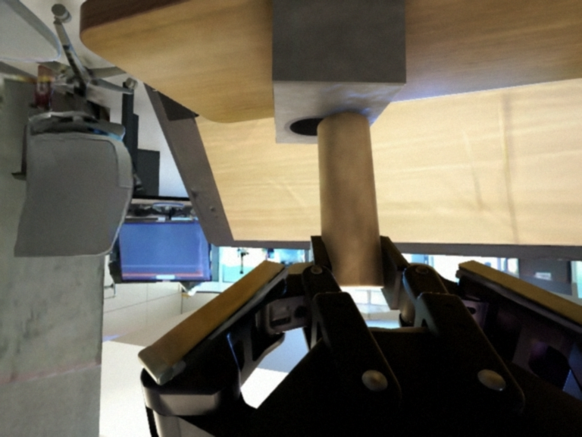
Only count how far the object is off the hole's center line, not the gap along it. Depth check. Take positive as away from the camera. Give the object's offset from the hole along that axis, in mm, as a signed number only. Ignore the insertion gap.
-9
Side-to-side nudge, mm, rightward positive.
-16 mm
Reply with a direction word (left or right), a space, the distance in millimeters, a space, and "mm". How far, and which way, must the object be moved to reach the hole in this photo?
left 16 mm
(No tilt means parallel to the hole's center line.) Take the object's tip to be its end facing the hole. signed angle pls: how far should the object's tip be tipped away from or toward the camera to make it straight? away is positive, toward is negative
-12.8°
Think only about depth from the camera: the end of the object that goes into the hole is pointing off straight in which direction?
Away from the camera
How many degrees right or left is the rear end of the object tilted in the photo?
2.3° right.
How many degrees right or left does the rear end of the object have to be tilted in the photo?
2.3° left.
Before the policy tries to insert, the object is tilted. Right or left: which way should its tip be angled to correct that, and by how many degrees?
Right, 2.3 degrees
